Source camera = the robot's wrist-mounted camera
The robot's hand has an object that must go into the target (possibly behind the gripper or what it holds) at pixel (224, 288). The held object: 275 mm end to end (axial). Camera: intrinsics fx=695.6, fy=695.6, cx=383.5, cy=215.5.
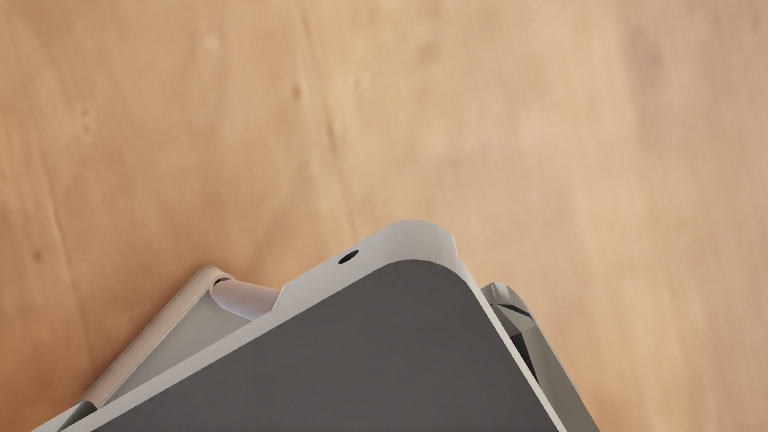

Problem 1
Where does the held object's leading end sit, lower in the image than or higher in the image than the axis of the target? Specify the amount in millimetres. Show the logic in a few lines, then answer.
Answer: Leading end at (223, 292), target at (224, 288)
Gap along the axis ≈ 20.2 mm
Pushed straight in, it lands at (217, 289)
Its miss has a component of 1.0 px down in the image
Scale that way ≈ 1.75 px/mm
Offset = 1.0 / 1.75 = 0.6 mm
=> lower, 0.6 mm
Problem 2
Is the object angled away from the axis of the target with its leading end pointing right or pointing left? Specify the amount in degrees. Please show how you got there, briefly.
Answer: Leading end at (223, 292)
50 mm back along its center line: (244, 299)
If it were straight, that would be at (241, 301)
The difference has a component of 3.6 px right
At about 2.09 px/mm, that's 3.6 / 2.09 = 1.7 mm
Its tail end leans asin(1.7 / 50) = 2° that way, so its leading end points left
=> left, 2°
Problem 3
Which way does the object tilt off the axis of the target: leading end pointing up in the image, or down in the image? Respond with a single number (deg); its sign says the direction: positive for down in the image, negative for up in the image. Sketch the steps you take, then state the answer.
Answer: Leading end at (223, 292)
50 mm back along its center line: (244, 299)
If it were straight, that would be at (241, 301)
The difference has a component of 1.8 px up in the image
At about 2.09 px/mm, that's 1.8 / 2.09 = 0.9 mm
Its tail end leans asin(0.9 / 50) = 1° that way, so its leading end points down in the image
=> 1
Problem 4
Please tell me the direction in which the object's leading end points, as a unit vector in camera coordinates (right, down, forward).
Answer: [-0.41, 0.03, 0.91]
